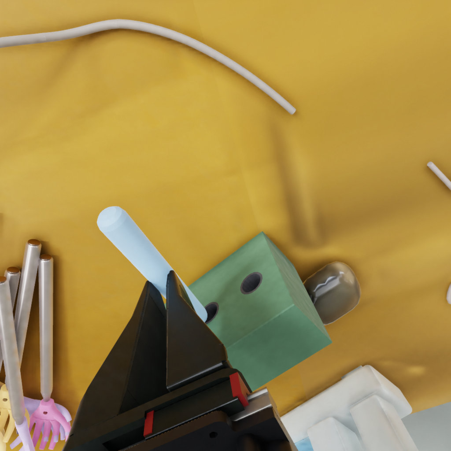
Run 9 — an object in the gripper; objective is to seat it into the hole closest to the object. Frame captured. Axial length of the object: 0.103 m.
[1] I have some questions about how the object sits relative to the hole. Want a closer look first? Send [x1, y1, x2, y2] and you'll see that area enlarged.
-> [150, 280, 250, 380]
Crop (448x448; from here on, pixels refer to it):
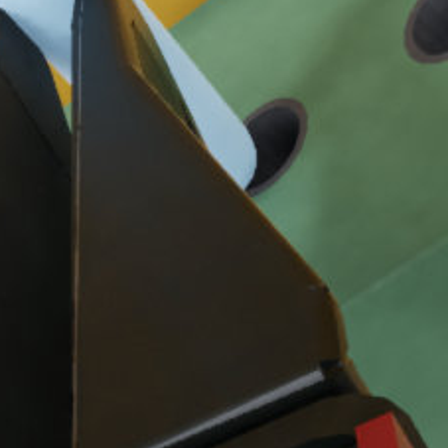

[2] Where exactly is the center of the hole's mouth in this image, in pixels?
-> (262, 147)

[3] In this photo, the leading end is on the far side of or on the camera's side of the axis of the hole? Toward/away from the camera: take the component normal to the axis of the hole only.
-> camera's side

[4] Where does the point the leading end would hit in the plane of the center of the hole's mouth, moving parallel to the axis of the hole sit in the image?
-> (243, 189)

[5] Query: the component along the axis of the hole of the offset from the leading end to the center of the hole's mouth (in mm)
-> 5

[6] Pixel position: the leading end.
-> (219, 170)

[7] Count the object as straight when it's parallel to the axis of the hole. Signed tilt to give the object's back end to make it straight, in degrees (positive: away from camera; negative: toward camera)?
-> +21.4°
